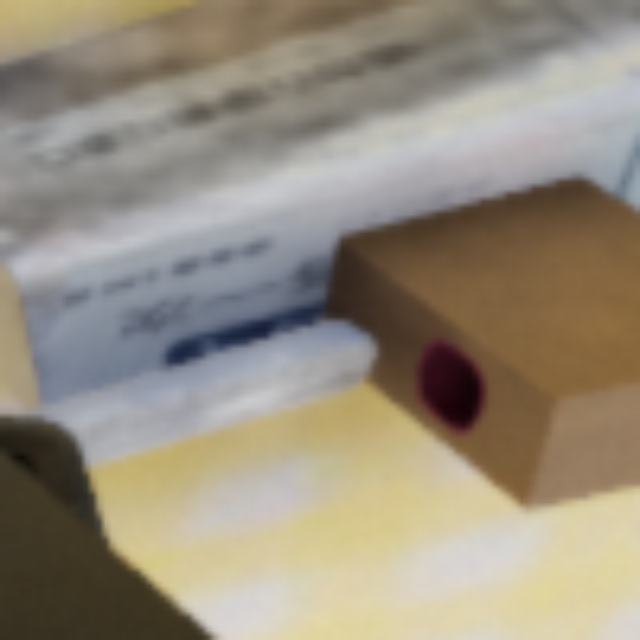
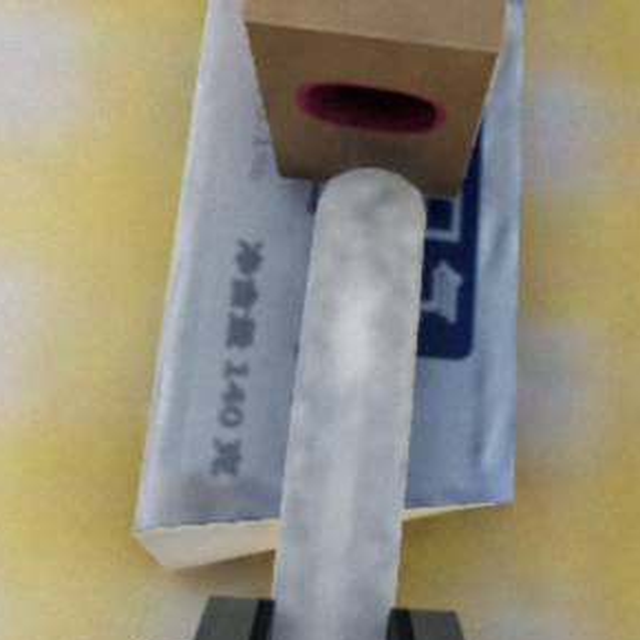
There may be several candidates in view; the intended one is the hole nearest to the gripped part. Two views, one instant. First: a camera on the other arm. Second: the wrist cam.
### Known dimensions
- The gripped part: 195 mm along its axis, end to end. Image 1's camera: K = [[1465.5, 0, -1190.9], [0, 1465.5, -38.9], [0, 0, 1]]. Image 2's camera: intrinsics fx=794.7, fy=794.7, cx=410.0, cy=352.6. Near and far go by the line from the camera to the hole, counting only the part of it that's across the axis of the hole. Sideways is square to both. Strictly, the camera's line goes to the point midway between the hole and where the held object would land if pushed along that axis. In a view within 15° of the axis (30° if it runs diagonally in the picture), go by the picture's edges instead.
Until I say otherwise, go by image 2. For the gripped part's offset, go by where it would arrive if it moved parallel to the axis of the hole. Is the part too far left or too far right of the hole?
right

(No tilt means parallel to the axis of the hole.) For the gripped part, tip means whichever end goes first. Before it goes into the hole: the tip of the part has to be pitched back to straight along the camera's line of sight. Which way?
Toward the lens

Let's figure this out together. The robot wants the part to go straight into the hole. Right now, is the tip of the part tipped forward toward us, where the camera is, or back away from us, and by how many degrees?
Back away from us, 3 degrees.

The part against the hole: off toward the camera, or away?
away

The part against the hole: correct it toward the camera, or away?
toward the camera

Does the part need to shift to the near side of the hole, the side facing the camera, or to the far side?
near
